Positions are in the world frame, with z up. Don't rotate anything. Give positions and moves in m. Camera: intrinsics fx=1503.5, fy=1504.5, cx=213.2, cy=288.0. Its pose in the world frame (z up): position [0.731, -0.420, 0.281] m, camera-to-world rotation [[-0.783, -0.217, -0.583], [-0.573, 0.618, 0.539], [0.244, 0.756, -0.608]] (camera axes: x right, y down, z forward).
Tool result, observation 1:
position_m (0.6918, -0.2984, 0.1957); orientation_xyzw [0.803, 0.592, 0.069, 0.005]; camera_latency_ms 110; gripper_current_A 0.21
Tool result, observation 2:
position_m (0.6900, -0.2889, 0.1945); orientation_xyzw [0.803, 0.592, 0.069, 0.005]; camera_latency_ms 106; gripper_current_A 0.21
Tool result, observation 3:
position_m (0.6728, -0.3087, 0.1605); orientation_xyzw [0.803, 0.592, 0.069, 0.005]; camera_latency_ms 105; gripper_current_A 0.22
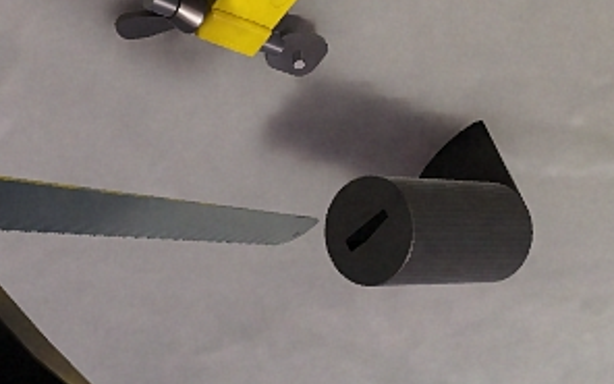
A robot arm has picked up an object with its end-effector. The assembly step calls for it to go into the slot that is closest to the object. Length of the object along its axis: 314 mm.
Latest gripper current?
0.22 A
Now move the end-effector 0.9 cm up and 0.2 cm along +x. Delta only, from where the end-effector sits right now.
(0.0020, 0.0000, 0.0090)
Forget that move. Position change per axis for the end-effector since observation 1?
(-0.0190, -0.0103, -0.0352)
